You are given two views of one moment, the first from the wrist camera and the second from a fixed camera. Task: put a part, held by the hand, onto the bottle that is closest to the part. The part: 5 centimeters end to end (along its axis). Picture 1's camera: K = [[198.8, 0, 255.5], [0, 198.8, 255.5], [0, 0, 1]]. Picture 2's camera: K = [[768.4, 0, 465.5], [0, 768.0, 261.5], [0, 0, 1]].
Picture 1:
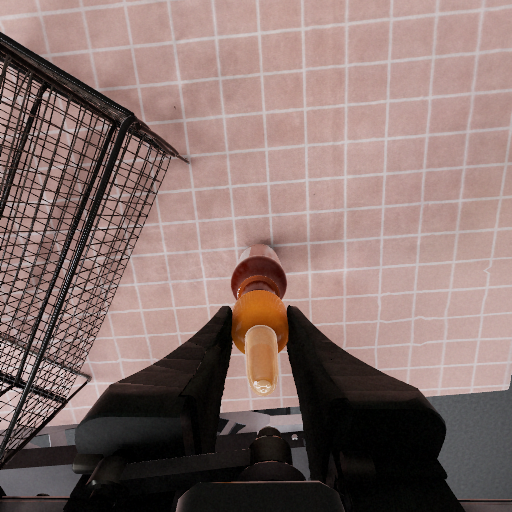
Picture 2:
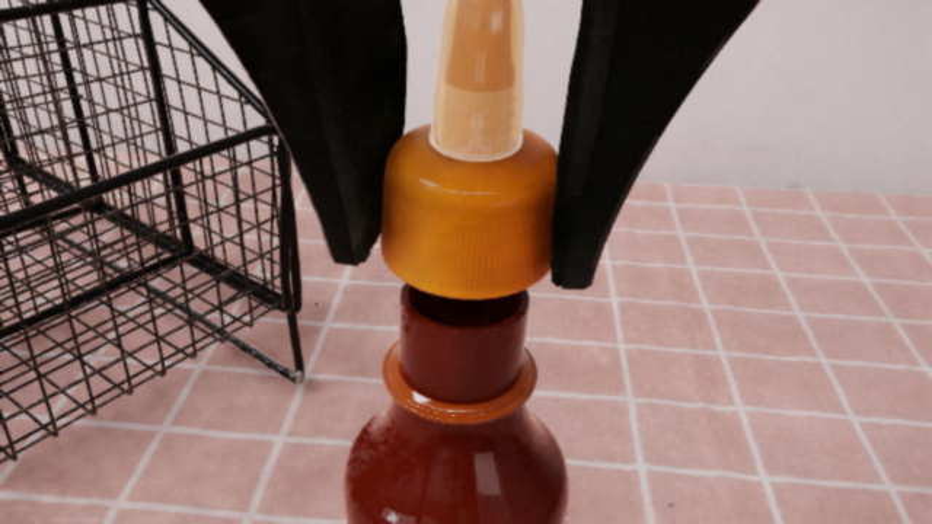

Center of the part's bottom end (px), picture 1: (259, 314)
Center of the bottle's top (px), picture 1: (259, 307)
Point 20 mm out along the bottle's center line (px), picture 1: (259, 323)
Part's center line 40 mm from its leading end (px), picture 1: (260, 367)
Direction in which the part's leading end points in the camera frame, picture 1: [0.01, -0.25, 0.97]
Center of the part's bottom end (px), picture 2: (468, 248)
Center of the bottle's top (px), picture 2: (465, 293)
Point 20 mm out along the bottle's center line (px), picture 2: (469, 199)
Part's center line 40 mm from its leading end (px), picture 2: (477, 32)
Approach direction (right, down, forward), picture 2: [-0.04, 0.86, 0.52]
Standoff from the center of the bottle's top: 10 mm
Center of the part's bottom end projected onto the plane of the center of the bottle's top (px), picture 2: (466, 293)
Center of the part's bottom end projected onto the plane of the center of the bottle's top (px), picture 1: (259, 307)

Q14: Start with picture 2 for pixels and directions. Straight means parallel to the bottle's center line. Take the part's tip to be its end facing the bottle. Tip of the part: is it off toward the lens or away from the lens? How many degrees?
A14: Away from the lens, 3°

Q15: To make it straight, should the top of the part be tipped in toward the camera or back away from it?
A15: It should be tipped 3 degrees back away from the camera.

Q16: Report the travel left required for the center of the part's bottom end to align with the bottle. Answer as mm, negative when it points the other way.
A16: 0

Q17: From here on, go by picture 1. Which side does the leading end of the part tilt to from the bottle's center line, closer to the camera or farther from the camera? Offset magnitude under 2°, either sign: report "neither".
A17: Closer

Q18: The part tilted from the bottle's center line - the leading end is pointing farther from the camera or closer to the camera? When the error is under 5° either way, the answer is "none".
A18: none
